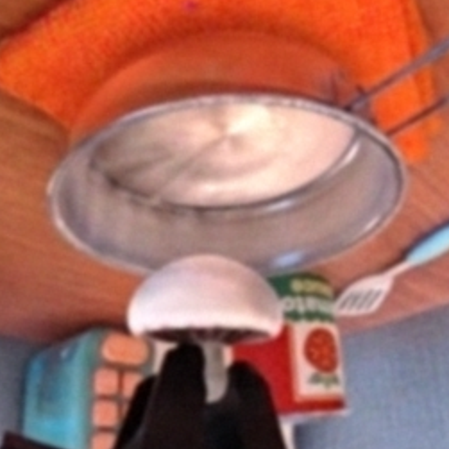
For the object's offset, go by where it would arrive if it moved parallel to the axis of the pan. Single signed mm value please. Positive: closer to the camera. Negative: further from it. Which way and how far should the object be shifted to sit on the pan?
16.2

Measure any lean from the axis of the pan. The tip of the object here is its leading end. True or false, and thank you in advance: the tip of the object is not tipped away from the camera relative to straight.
True

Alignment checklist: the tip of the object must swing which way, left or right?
left

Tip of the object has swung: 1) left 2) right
2

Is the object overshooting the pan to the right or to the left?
left
